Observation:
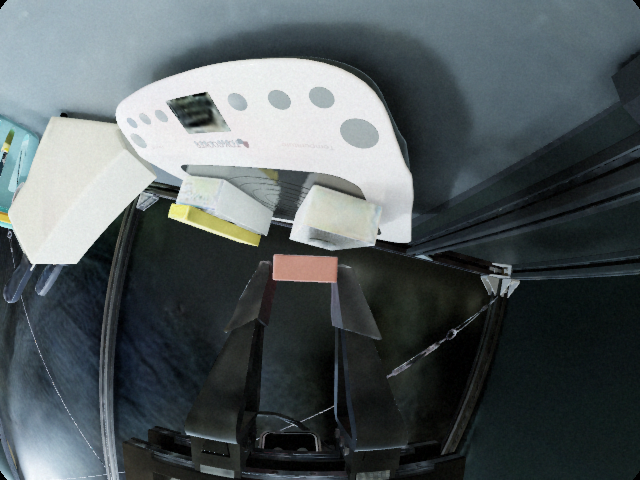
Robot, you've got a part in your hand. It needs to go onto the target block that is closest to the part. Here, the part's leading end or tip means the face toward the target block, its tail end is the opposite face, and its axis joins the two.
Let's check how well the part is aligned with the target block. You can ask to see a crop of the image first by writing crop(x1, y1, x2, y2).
crop(240, 140, 430, 330)
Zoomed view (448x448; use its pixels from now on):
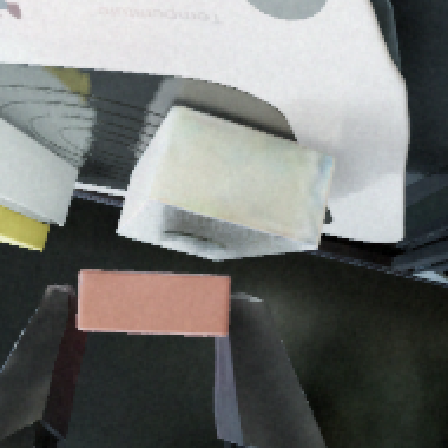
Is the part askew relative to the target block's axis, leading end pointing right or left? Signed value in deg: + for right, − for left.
-12
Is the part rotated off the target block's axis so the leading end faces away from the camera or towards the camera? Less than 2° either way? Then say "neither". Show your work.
If it were straight, the part would be seen about 86° from end-on
It's seen about 90° from end-on
Its tail end leans 90 - 86 = 4° away from the camera, so its leading end points towards the camera
Final answer: towards
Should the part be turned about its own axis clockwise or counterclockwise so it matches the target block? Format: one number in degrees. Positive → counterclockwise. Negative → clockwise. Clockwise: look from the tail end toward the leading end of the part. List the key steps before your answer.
Across its leading end, its midline runs from [99, 268] to [212, 273]
Matched to the target block, that would run from [99, 268] to [210, 273]
So it's rolled about 9° counterclockwise
Final answer: -9
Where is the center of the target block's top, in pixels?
[195, 243]
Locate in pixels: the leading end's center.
[155, 271]
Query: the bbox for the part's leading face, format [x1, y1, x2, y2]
[78, 265, 232, 273]
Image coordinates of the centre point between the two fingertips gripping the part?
[155, 280]
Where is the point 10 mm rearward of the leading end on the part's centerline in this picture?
[153, 316]
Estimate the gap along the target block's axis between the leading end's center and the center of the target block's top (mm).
10.5
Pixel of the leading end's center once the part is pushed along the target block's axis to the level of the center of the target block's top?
[167, 225]
